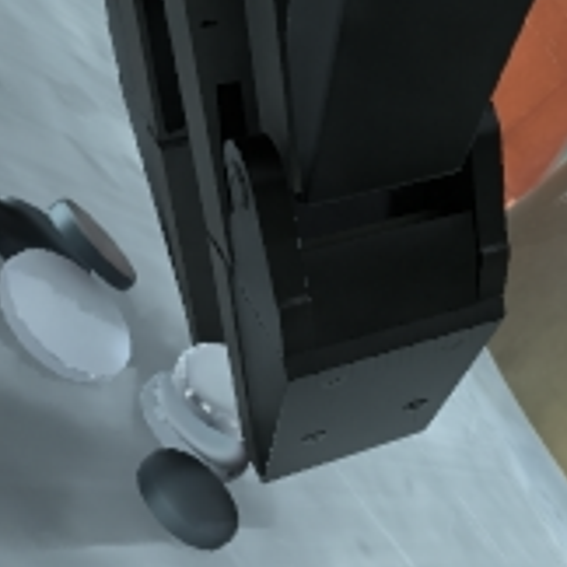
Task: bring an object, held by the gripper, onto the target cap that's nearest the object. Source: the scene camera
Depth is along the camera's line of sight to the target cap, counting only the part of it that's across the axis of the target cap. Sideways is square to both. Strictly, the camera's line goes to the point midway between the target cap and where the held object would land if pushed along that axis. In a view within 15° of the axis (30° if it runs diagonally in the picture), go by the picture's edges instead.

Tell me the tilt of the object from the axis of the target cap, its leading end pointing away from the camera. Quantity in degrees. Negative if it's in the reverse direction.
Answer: 10
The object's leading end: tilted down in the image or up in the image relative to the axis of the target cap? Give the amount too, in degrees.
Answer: Down, 15 degrees
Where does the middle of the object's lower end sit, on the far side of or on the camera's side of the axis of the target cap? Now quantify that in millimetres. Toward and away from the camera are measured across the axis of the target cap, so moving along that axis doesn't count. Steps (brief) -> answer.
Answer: Leading end at [235, 398], target cap at [205, 419]
Gap along the axis ≈ 5.7 mm
Pushed straight on, it lands at [209, 421]
Its miss has a component of 2.1 px away from the camera
Scale that way ≈ 3.05 px/mm
Offset = 2.1 / 3.05 = 0.7 mm
Final answer: Far side, 0.7 mm
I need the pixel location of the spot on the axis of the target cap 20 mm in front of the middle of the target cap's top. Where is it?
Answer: [299, 336]
